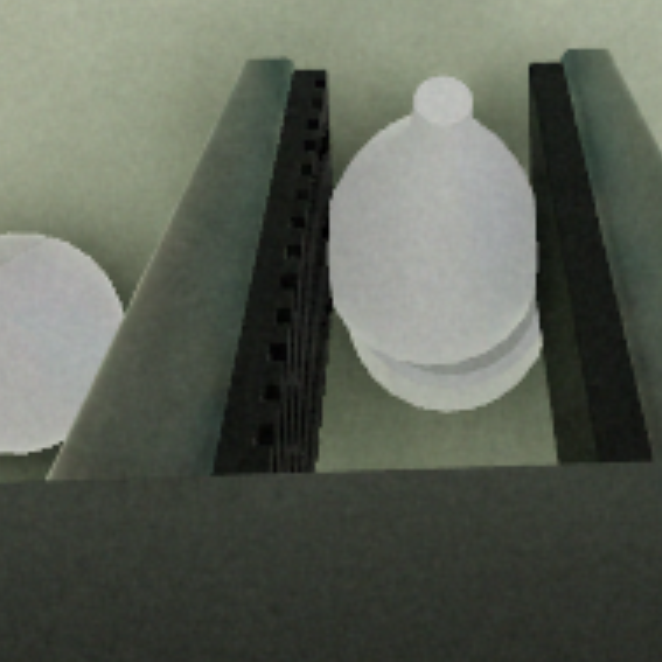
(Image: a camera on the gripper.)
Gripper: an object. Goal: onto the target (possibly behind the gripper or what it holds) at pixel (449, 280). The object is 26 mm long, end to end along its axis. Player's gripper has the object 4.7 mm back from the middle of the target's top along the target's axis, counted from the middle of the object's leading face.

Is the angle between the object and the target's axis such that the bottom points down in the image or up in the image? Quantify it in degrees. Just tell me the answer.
15° down
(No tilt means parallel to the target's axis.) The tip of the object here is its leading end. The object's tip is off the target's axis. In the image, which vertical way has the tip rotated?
Down
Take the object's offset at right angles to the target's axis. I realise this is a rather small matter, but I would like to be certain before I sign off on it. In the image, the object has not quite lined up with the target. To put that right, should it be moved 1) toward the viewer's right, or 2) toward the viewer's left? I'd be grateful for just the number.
1
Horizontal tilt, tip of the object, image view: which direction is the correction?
Right
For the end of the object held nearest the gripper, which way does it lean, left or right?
right
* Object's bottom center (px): (431, 263)
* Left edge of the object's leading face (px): (322, 260)
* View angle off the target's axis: 13°
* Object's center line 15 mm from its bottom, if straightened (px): (432, 219)
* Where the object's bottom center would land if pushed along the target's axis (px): (431, 275)
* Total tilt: 15°
